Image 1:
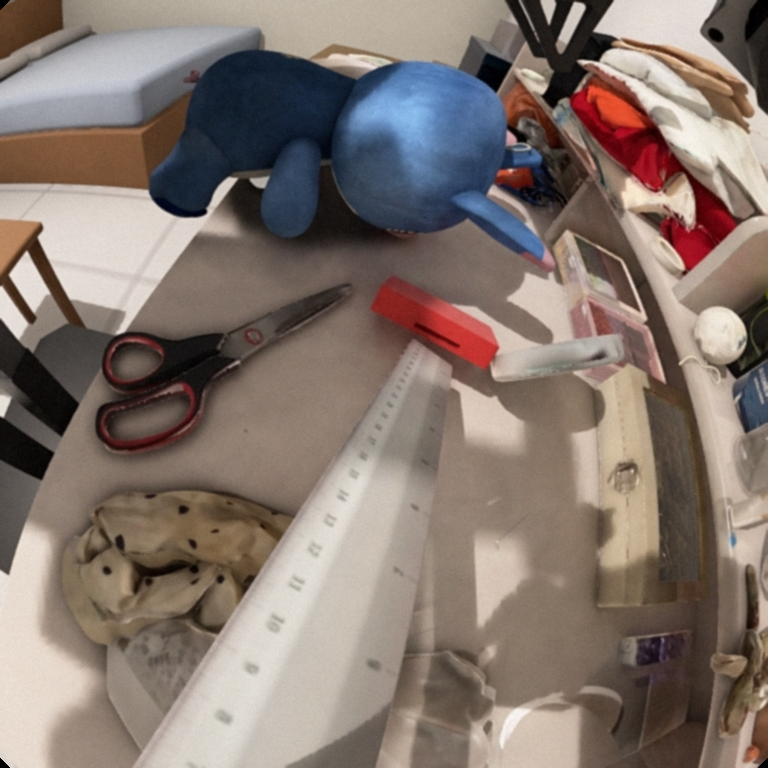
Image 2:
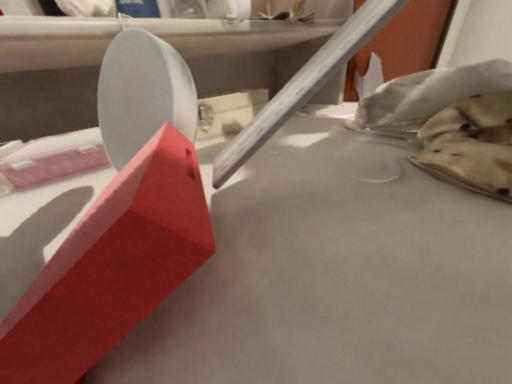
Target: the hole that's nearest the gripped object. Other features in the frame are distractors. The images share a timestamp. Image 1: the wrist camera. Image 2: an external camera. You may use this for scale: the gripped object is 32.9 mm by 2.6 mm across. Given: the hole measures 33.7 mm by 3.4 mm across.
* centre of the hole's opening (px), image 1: [437, 335]
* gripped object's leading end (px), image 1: [431, 353]
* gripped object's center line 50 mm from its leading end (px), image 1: [423, 376]
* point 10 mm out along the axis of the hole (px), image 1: [436, 340]
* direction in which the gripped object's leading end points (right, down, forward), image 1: [0.21, -0.33, 0.92]
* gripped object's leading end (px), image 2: [214, 173]
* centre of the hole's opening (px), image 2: [189, 161]
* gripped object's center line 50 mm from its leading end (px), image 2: [298, 88]
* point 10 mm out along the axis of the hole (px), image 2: [206, 143]
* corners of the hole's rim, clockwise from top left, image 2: [185, 147], [191, 152], [195, 181], [187, 175]
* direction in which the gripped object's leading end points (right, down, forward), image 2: [-0.72, 0.67, 0.19]
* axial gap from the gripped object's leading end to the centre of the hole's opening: 2 mm
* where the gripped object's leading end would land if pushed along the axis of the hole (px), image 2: [210, 176]
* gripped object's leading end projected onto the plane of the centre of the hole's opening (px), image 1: [431, 352]
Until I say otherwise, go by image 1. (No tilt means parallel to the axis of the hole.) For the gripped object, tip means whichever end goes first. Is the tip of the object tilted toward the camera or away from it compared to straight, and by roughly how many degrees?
Away from the camera, 4°
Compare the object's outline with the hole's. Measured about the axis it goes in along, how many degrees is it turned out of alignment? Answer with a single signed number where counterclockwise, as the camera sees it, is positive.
-7 degrees
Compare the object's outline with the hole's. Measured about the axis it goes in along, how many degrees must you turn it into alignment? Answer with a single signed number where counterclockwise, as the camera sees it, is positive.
+7 degrees
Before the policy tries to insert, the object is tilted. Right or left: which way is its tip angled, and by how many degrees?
Right, 3 degrees
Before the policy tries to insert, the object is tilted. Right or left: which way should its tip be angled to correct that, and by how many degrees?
Left, 3 degrees
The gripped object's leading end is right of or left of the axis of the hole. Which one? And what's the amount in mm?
left, 2 mm
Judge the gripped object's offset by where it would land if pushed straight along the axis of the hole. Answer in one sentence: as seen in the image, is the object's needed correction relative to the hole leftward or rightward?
Its needed correction is rightward.
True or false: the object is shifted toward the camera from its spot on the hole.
False
